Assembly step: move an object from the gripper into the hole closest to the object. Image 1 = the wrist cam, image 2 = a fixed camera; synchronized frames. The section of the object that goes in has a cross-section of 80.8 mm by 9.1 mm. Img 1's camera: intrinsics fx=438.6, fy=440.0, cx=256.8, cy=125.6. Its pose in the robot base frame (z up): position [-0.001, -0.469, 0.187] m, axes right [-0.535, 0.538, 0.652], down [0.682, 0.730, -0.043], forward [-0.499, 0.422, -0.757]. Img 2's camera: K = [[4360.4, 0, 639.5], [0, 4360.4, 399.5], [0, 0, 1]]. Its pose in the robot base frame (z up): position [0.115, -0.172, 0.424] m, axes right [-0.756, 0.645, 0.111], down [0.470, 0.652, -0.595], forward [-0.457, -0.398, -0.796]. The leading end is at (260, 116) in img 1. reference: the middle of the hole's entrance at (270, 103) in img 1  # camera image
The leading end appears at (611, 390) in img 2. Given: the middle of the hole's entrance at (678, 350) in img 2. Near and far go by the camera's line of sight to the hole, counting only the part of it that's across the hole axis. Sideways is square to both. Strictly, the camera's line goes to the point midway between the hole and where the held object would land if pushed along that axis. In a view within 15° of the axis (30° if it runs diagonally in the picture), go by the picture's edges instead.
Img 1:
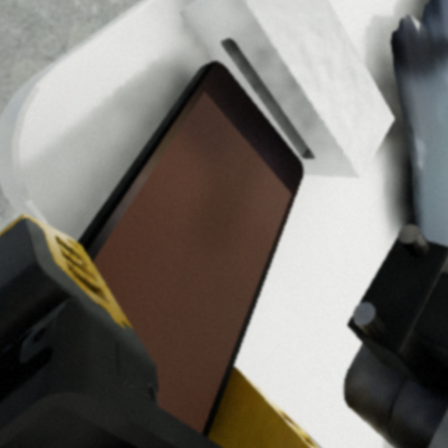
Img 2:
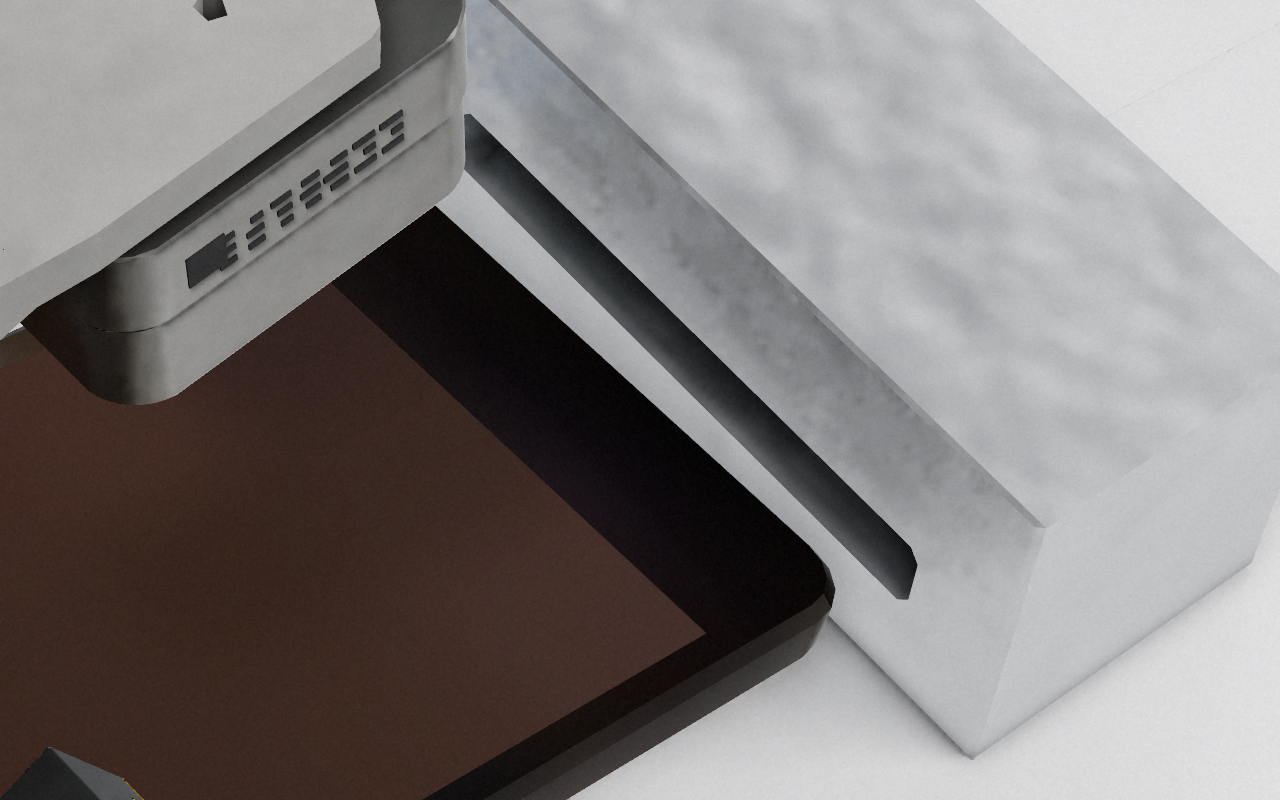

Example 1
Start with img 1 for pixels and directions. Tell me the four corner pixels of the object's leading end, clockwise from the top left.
(209, 64), (222, 58), (305, 163), (291, 165)
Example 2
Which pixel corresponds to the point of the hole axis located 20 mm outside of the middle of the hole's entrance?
(249, 130)
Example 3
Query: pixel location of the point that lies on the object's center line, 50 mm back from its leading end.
(221, 195)
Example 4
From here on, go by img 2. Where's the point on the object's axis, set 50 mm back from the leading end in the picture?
(299, 551)
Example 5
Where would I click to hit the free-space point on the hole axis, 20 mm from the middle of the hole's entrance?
(548, 430)
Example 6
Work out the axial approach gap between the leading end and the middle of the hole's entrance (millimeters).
10.3 mm
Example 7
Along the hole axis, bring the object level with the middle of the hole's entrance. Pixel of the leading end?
(678, 348)
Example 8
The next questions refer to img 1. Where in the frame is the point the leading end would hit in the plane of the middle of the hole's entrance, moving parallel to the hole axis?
(270, 103)
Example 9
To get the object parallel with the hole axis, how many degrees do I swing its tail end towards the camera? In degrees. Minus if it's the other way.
-10
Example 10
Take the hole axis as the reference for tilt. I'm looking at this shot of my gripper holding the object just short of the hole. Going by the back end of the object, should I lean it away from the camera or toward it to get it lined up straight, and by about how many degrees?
Away from the camera, 10°
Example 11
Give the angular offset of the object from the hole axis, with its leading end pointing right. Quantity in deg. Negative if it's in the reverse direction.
-9
